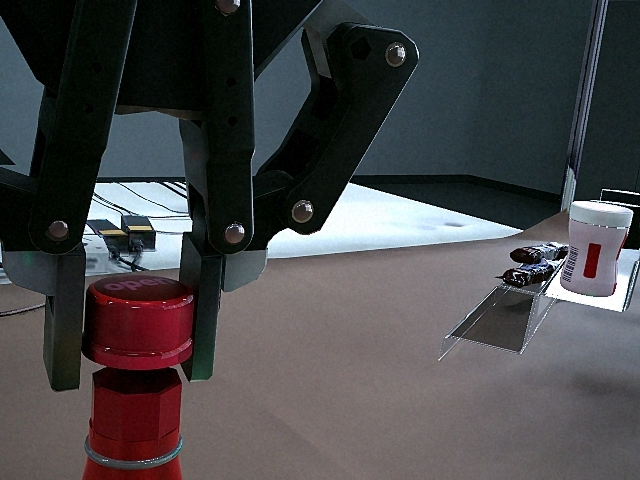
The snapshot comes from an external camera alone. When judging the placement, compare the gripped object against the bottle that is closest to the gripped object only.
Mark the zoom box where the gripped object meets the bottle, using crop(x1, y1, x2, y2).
crop(40, 220, 240, 420)
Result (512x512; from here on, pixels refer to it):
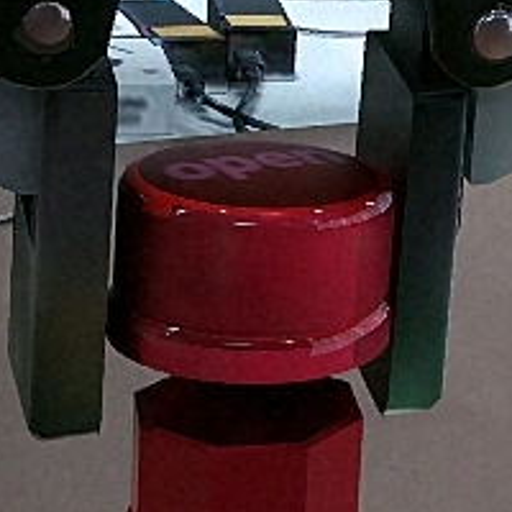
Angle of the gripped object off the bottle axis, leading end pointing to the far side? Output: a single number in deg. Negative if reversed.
0
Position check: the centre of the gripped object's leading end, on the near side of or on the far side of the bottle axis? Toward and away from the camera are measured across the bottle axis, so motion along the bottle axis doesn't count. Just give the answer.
Far side
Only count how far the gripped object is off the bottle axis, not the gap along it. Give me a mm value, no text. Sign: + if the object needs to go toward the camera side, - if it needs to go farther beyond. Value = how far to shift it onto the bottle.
3.3
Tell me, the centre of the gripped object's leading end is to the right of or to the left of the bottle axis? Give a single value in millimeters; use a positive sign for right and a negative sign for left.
-0.2
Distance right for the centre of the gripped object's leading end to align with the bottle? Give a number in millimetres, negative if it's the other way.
0.2
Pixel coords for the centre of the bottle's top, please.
[248, 404]
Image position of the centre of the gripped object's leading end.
[249, 329]
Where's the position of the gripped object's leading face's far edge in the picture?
[252, 281]
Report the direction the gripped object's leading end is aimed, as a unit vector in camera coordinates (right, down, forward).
[-0.11, 0.97, 0.21]
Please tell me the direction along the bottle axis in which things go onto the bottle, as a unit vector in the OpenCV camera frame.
[-0.10, 0.97, 0.22]
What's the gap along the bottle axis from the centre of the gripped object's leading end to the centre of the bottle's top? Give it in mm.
7.1 mm
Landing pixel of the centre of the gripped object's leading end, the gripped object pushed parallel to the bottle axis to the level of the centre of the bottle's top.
[246, 392]
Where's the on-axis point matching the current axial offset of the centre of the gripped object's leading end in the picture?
[251, 341]
